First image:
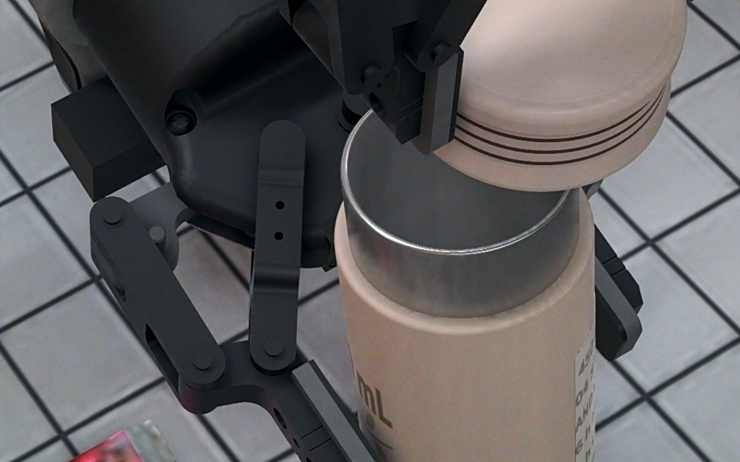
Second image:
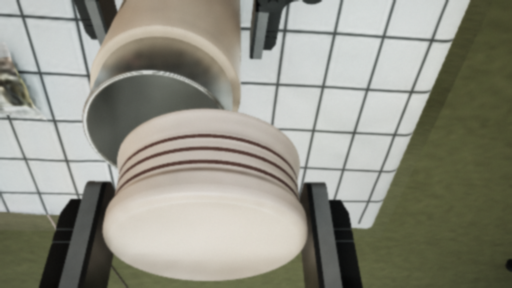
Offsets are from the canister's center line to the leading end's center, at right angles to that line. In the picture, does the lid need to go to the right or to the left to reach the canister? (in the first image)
It needs to go to the left.
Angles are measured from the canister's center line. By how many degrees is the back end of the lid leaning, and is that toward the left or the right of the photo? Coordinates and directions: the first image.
6°, toward the right.
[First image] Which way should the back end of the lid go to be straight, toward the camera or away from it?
Away from the camera, by 8°.
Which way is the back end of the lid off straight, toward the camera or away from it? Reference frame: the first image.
Toward the camera, by 8°.
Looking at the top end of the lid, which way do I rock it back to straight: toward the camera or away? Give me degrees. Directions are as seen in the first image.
Away from the camera, 8°
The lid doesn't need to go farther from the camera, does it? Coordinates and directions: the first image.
No, it doesn't.
